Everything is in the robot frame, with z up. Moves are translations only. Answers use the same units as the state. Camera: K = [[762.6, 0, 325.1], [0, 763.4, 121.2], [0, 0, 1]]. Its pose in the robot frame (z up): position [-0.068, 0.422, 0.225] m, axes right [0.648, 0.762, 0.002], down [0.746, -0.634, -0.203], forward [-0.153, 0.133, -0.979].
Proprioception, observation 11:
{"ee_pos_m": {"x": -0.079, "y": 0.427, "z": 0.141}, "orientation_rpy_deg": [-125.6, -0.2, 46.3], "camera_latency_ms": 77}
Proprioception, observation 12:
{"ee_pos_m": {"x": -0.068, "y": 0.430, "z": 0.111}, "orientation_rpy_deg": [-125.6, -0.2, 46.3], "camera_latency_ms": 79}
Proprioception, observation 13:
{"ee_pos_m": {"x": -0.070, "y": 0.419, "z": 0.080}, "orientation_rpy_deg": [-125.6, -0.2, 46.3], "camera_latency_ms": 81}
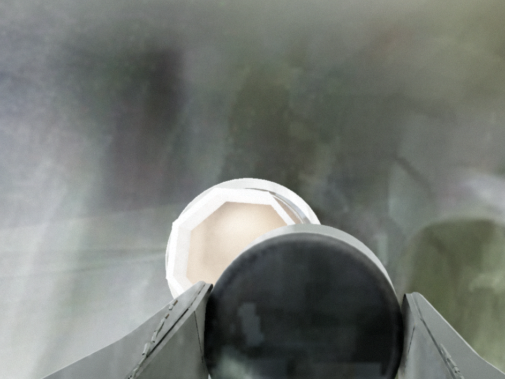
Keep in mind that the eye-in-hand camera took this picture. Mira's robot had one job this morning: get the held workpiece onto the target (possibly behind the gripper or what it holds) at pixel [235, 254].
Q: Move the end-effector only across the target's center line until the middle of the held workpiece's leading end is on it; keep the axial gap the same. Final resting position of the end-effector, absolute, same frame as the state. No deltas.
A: {"x": -0.090, "y": 0.415, "z": 0.080}

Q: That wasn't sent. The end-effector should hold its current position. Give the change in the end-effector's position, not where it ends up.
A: {"x": 0.000, "y": 0.000, "z": 0.000}
